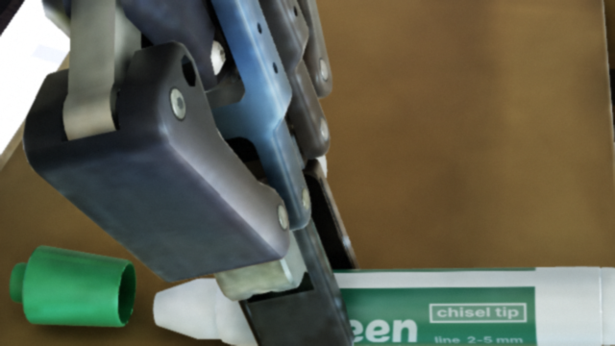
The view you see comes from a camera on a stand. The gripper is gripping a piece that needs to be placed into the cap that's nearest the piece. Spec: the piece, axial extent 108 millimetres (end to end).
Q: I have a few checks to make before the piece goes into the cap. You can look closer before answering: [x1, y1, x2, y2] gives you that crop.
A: [70, 146, 270, 346]
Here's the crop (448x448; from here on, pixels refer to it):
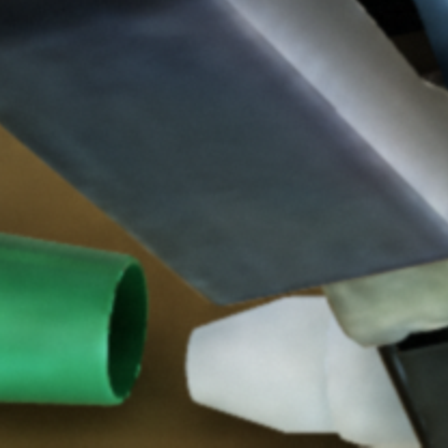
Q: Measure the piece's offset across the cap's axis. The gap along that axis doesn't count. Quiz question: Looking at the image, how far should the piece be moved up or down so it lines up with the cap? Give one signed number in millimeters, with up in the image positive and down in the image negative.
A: +2.9 mm
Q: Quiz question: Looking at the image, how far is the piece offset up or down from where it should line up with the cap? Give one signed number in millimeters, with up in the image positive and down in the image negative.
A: -2.9 mm
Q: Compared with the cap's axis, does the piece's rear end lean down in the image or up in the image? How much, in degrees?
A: Up, 6°
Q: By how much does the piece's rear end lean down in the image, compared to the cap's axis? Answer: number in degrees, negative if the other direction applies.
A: -6
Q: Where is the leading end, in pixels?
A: (198, 365)
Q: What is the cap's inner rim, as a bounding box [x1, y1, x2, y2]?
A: [106, 263, 146, 398]
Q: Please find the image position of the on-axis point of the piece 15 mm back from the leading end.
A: (332, 364)
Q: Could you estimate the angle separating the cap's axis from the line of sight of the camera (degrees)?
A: 74°
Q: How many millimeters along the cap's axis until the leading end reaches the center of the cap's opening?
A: 8.2 mm
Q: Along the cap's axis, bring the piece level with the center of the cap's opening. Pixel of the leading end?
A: (124, 357)
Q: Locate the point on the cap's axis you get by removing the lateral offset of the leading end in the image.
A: (200, 338)
